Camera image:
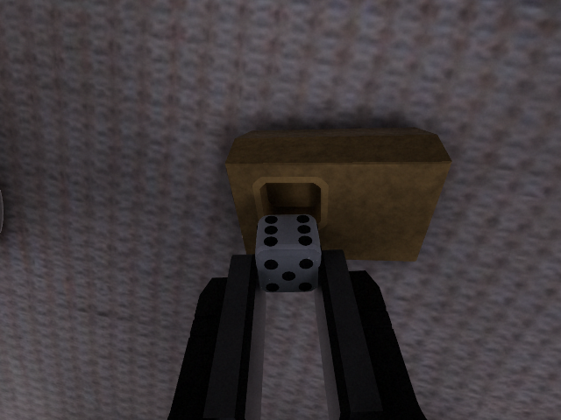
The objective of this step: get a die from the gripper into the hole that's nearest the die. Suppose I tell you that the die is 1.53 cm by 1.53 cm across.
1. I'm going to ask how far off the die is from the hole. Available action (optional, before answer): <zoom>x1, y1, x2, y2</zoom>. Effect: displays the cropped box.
<zoom>190, 130, 380, 320</zoom>
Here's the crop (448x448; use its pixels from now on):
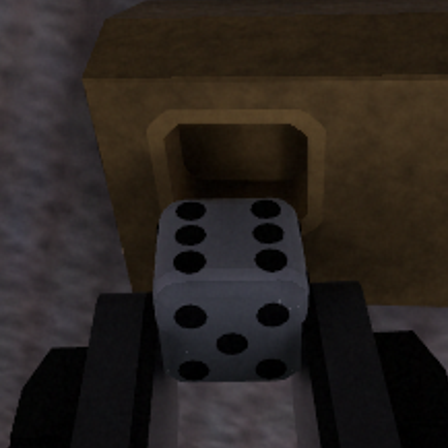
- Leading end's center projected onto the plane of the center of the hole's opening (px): (235, 178)
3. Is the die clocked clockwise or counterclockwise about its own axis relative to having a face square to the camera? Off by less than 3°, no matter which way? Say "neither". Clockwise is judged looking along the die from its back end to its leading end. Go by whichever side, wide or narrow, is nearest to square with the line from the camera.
neither
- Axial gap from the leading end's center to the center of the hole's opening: 11 mm
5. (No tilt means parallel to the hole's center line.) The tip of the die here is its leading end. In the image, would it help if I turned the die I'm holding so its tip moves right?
Yes
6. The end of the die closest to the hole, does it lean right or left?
It leans left.
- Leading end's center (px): (228, 241)
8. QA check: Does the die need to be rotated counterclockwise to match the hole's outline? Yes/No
Yes
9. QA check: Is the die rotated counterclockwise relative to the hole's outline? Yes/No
No
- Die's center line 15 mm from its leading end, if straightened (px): (216, 351)
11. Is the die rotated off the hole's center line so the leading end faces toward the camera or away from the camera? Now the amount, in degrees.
Away, 6.6°
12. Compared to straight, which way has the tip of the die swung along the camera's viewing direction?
Away from the camera
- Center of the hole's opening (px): (238, 178)
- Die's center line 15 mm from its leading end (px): (232, 341)
